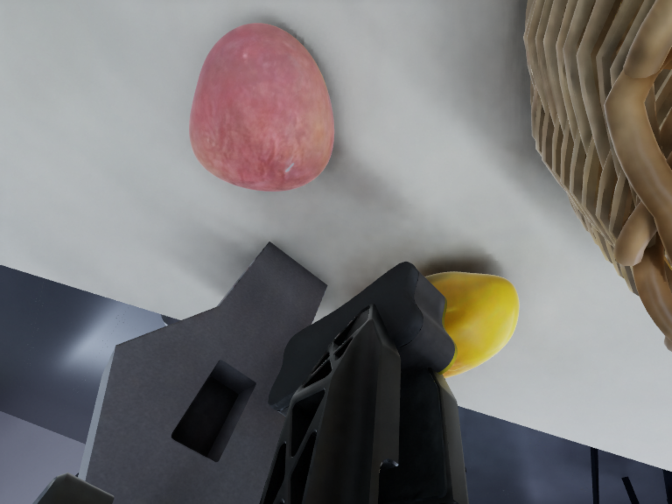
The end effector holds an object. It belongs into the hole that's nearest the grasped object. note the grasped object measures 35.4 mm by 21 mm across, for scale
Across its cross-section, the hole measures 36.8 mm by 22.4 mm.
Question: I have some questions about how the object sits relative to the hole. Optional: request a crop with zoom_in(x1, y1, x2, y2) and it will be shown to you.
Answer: zoom_in(120, 154, 470, 504)
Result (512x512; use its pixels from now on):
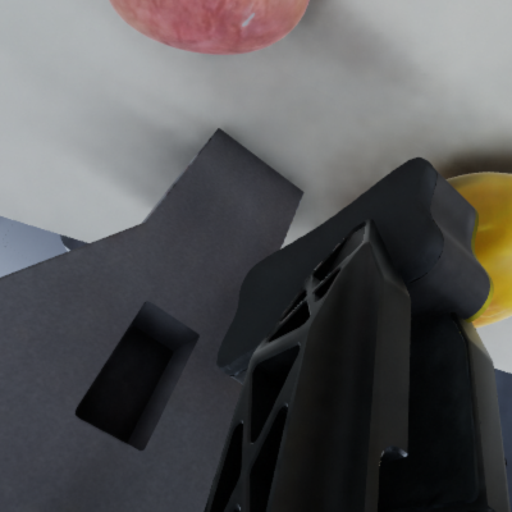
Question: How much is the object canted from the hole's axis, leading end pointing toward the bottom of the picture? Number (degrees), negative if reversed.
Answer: +0.3
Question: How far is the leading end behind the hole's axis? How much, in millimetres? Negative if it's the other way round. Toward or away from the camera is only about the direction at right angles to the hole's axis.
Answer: +18
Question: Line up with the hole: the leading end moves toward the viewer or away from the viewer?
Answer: toward
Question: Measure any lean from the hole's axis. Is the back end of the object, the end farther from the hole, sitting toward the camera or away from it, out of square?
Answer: Away from it
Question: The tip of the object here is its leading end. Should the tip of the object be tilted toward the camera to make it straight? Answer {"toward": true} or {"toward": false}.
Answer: {"toward": false}
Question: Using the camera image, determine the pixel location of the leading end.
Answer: (254,335)
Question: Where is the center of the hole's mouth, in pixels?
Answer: (143,369)
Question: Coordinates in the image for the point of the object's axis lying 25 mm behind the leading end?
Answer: (314,300)
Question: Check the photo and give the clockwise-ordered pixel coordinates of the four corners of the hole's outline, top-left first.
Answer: (146,299), (201,335), (142,453), (72,414)
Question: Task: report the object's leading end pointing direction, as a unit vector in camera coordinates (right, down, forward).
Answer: [-0.69, 0.55, 0.47]
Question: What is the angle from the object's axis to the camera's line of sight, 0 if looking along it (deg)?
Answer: 43.9
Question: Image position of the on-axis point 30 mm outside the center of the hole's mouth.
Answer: (184,343)
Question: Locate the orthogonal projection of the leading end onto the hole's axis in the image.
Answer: (189,340)
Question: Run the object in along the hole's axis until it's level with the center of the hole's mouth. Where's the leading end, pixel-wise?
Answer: (204,362)
